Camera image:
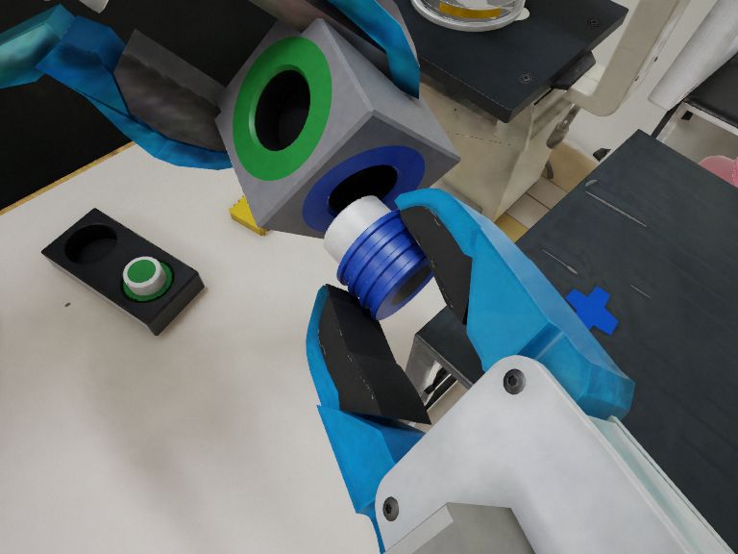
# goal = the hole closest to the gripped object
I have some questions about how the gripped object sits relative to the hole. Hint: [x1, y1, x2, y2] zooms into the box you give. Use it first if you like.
[240, 130, 450, 340]
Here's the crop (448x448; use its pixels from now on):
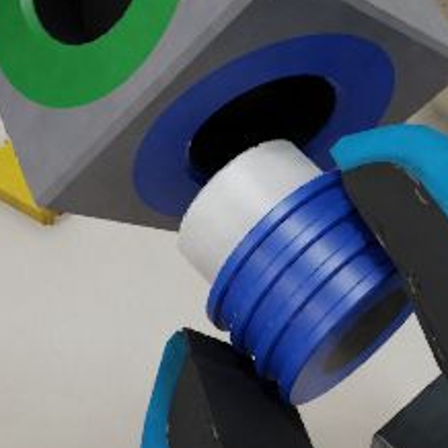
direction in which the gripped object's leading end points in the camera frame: [-0.67, -0.69, 0.29]
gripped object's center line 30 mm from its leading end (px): [336, 298]
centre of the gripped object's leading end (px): [235, 198]
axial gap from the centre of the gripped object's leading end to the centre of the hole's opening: 9 mm
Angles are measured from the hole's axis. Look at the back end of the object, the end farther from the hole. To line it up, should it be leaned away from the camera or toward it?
Toward it
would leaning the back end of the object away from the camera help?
no
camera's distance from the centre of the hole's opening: 21.7 cm
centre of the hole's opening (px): [266, 135]
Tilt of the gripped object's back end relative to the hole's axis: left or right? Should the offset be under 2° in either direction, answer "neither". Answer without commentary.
right
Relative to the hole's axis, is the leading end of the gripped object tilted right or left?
left
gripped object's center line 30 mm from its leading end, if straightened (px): [296, 322]
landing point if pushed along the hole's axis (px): [218, 165]
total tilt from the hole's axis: 18°
